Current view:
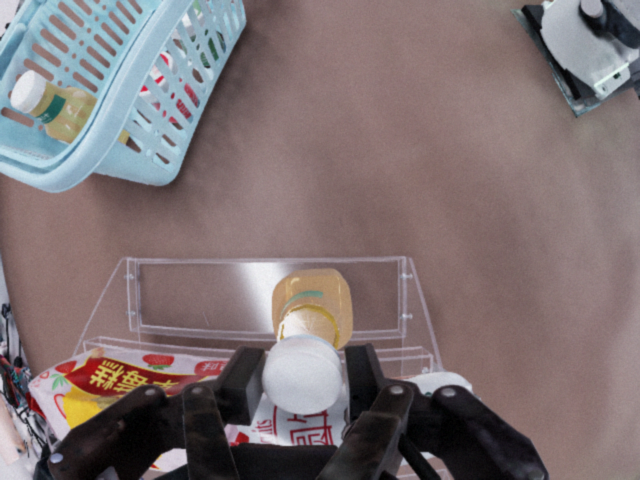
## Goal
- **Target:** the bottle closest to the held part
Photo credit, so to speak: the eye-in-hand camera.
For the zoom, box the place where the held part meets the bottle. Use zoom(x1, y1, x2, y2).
zoom(220, 240, 420, 440)
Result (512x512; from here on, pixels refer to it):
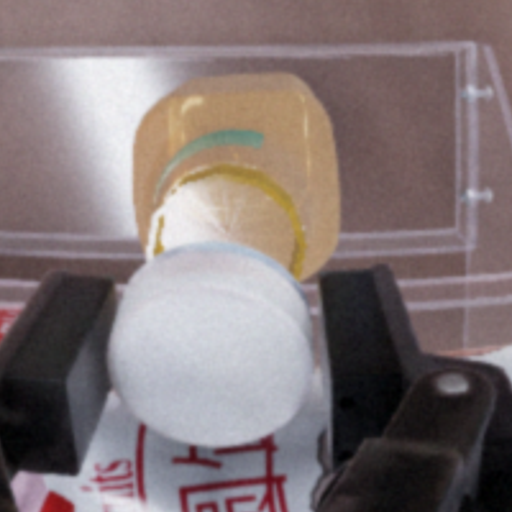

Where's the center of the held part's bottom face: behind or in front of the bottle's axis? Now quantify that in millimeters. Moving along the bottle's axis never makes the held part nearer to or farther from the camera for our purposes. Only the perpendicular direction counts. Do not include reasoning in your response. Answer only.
Behind, 13.9 mm

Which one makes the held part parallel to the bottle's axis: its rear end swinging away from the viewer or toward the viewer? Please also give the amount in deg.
Toward, 12°

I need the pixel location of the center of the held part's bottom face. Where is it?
[214, 325]

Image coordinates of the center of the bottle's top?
[225, 251]

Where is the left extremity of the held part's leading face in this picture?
[118, 308]

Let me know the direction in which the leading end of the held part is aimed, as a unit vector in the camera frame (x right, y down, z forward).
[0.02, -0.16, 0.99]

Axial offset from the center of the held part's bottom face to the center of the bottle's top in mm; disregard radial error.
7.5 mm

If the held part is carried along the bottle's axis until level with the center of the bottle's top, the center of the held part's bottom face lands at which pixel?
[216, 313]

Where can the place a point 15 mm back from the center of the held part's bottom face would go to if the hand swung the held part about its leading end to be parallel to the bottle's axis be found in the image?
[210, 353]
